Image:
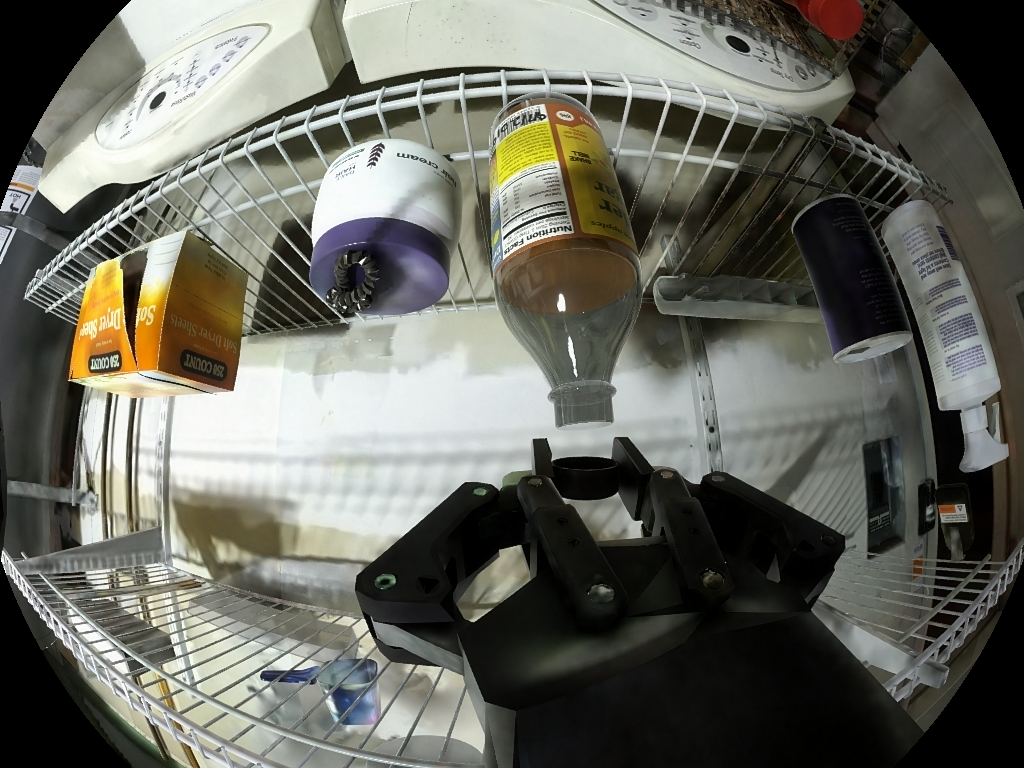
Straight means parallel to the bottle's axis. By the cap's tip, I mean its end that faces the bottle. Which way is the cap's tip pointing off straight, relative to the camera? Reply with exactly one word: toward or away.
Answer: toward
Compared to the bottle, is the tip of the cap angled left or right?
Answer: Right.
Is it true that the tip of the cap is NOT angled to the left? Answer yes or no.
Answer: yes
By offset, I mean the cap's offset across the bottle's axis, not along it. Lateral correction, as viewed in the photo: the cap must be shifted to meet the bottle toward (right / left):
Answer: Right
